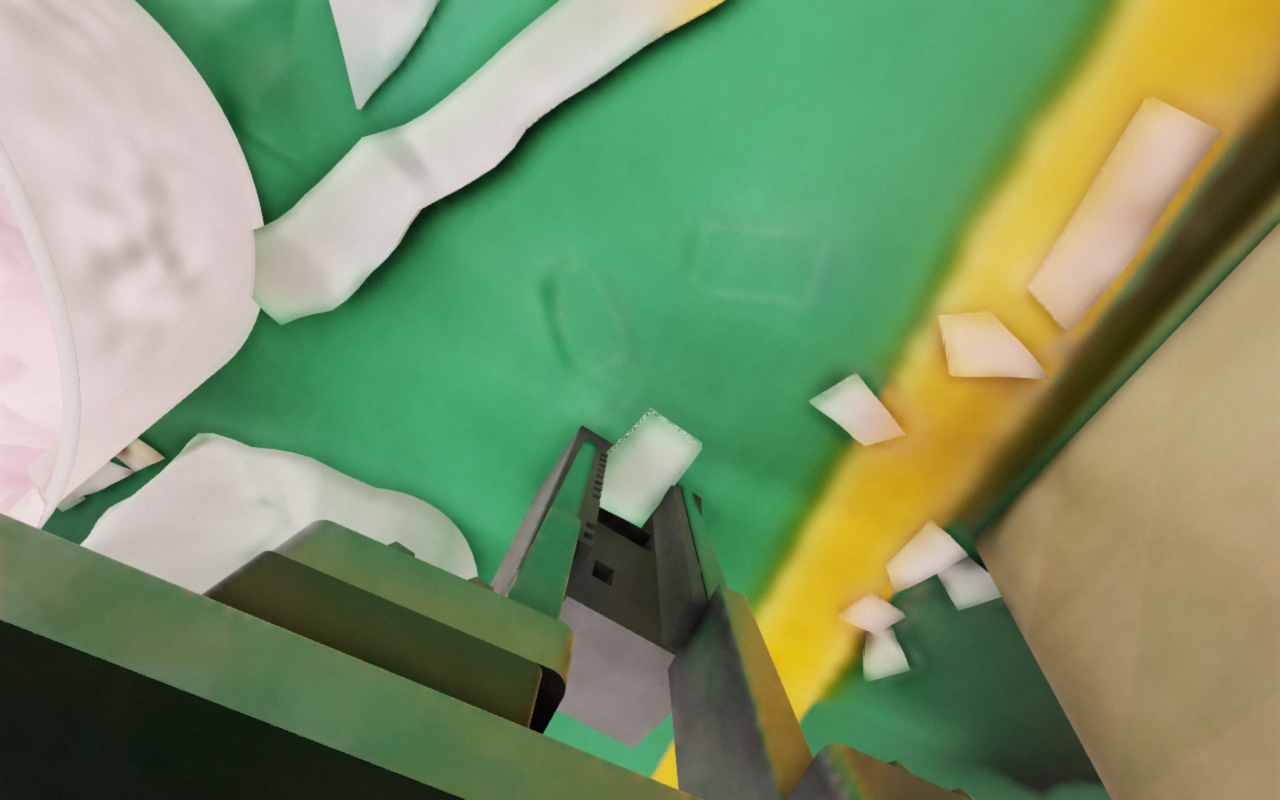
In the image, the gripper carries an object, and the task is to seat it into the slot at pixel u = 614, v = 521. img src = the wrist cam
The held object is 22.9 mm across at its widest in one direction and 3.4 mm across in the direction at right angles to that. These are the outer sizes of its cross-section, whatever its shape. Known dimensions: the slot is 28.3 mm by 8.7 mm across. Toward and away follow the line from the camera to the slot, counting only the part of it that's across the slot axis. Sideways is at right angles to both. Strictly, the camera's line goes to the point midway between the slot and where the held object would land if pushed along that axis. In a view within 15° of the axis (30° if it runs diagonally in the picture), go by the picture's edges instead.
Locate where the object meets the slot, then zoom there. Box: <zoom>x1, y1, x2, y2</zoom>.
<zoom>440, 350, 700, 610</zoom>
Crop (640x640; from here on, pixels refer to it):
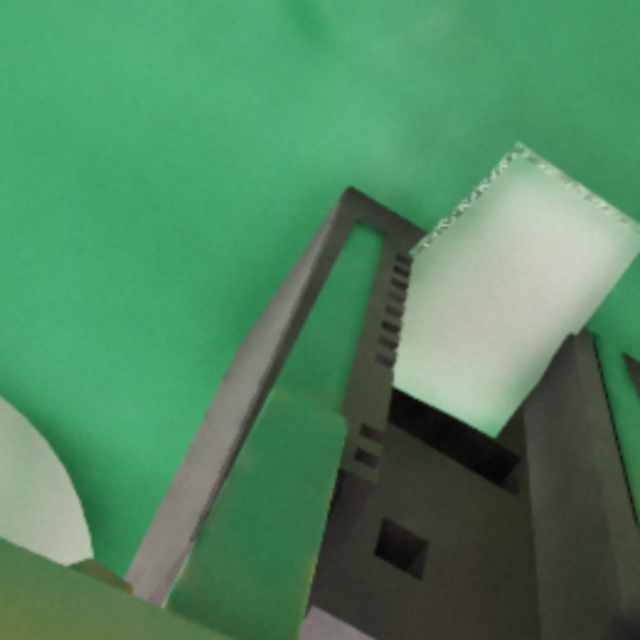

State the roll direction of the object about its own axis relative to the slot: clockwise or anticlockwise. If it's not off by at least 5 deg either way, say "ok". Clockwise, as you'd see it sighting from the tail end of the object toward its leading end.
anticlockwise

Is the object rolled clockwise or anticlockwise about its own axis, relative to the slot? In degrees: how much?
anticlockwise, 7.1 deg

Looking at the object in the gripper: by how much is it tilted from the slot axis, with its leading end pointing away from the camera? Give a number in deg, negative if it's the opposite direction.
2.8

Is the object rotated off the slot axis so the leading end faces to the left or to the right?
left

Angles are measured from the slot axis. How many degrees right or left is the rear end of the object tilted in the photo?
3.3° right.

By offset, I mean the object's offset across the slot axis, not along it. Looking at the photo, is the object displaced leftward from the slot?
Yes

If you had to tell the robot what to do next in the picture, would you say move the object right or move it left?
I'd say move it right.

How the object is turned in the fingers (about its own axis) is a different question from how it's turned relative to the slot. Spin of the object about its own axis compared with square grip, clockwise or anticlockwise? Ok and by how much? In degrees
anticlockwise, 6.5 deg

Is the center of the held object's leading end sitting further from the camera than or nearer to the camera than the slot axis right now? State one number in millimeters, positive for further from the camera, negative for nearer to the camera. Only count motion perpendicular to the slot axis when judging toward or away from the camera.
-10.4

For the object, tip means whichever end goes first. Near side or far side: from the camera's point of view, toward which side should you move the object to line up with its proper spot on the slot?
Far side
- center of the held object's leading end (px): (414, 388)
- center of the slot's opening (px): (429, 422)
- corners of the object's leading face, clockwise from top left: (334, 336), (493, 421), (493, 439), (330, 354)
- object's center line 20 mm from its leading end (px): (511, 279)
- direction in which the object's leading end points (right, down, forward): [-0.57, 0.71, 0.42]
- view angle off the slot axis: 55.7 deg

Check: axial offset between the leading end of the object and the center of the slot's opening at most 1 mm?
no
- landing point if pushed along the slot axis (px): (374, 441)
